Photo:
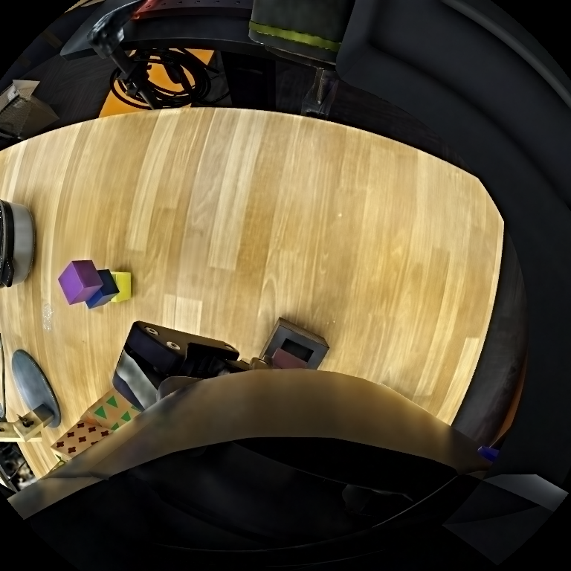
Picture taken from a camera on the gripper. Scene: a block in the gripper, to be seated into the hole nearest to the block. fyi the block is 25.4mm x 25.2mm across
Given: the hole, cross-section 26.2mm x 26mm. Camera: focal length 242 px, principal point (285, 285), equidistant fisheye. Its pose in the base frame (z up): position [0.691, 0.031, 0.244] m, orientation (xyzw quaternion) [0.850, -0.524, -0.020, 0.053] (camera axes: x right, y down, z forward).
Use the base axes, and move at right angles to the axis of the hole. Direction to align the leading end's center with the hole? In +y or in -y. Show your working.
Move right ≈ 7.1 mm, along [0.52, -0.85, 0.00]
Move away from the camera ≈ -1.8 mm, along [-0.85, -0.52, 0.00]
y: 7.1 × -0.85 + -1.8 × -0.52 = -5.1 mm
Answer: -y
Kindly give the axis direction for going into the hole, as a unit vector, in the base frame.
[0.00, 0.00, -1.00]
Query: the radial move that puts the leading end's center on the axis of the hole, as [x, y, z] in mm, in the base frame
[5.2, -5.1, 0.0]
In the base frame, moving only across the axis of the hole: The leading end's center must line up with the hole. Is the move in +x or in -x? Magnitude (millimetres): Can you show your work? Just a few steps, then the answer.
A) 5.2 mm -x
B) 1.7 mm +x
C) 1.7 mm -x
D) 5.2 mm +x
Move right ≈ 7.1 mm, along [0.52, -0.85, 0.00]
Move away from the camera ≈ -1.8 mm, along [-0.85, -0.52, 0.00]
x: 7.1 × 0.52 + -1.8 × -0.85 = 5.2 mm
Answer: D
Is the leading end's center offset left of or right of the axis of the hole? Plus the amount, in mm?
left, 7.1 mm
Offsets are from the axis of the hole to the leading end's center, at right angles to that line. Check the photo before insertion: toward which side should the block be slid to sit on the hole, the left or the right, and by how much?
The right, 7.1 mm
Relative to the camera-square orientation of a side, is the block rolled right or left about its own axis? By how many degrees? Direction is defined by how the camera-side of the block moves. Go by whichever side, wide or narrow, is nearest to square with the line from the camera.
right, 14°
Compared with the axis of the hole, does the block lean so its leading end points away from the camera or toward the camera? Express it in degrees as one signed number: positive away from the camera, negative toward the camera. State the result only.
-4
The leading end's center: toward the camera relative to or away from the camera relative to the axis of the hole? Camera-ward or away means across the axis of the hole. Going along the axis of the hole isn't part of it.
away
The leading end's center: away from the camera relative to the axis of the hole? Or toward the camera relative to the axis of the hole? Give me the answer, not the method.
away
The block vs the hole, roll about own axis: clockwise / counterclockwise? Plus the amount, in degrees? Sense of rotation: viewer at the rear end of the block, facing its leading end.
clockwise, 1°
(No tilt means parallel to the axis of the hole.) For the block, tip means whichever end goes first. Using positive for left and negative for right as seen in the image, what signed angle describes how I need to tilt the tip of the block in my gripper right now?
10°
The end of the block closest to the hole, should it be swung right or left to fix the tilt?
It should be swung left.
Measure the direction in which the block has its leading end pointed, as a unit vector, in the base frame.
[0.15, -0.11, -0.98]
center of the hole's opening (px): (292, 357)
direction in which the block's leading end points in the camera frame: [0.14, -0.19, 0.97]
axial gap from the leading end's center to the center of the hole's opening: 12.5 mm
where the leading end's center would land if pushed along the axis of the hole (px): (284, 360)
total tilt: 11°
